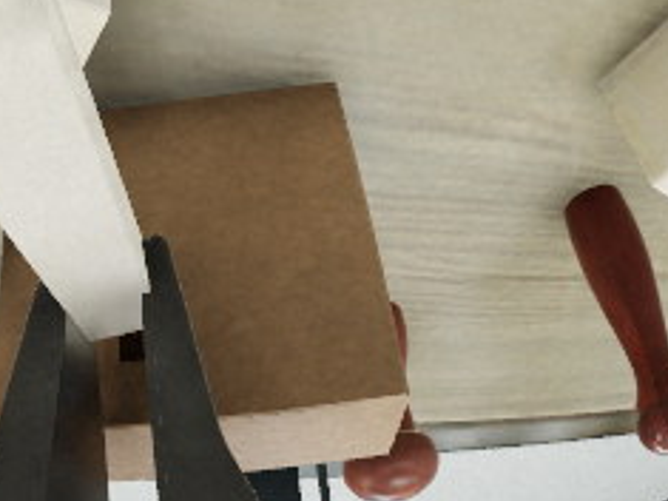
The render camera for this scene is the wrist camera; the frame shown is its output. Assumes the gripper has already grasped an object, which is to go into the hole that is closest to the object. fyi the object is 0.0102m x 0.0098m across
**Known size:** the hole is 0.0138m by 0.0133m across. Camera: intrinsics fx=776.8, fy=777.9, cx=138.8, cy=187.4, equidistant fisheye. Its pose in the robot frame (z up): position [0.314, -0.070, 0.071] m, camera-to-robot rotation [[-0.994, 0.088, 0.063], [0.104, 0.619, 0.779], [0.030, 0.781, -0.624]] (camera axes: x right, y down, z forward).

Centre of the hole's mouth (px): [140, 323]
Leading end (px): [119, 299]
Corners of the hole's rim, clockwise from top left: [99, 291], [181, 283], [185, 356], [98, 364]
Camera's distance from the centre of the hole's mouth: 12.5 cm
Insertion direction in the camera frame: [0.16, 0.61, 0.77]
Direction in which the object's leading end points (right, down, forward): [0.14, 0.44, 0.89]
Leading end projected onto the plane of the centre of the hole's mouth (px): [143, 363]
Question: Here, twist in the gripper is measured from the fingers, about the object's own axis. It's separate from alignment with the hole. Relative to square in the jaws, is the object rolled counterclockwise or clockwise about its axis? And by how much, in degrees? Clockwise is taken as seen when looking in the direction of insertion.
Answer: 8.3° counterclockwise
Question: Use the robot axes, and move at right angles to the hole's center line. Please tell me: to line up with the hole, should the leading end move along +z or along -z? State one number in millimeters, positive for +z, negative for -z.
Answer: -7.2
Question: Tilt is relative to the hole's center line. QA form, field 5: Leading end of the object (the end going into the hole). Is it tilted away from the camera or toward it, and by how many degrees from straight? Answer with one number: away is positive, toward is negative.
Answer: 11.9°
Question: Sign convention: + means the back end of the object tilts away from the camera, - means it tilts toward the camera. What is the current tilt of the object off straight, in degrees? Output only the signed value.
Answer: -11.9
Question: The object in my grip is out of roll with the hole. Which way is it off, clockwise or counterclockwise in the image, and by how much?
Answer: Counterclockwise, by 8.3°.
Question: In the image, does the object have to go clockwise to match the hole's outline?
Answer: Yes.
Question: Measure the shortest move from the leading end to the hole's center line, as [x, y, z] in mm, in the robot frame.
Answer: [0.1, 0.0, -7.2]
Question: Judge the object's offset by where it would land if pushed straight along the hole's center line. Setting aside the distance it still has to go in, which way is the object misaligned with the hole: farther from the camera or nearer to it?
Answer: Nearer
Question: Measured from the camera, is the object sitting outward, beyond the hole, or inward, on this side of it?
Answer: Inward
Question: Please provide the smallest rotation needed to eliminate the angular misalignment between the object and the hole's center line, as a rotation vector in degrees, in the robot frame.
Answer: [12, 1, 1]
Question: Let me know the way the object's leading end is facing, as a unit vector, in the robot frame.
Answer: [-0.04, 0.98, -0.21]
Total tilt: 12.1°
